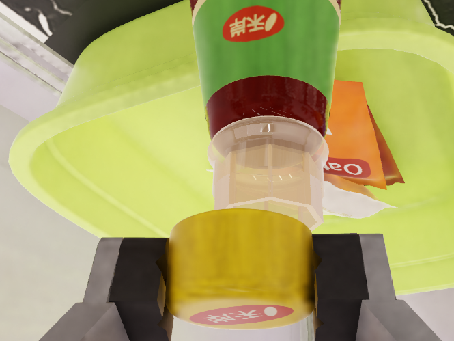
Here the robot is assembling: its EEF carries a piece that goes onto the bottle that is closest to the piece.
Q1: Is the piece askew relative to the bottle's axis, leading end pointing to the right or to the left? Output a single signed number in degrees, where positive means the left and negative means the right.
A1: 0
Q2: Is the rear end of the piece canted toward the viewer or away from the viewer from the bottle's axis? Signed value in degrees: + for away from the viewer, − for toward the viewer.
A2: 1
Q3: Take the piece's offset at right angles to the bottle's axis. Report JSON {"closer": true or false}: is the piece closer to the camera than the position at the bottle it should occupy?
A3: {"closer": true}
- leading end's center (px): (241, 237)
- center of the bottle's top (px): (269, 222)
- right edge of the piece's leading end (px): (312, 237)
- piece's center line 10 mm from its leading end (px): (240, 281)
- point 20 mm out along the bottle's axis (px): (270, 306)
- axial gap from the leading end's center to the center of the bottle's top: 6.9 mm
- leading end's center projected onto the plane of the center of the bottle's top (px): (241, 208)
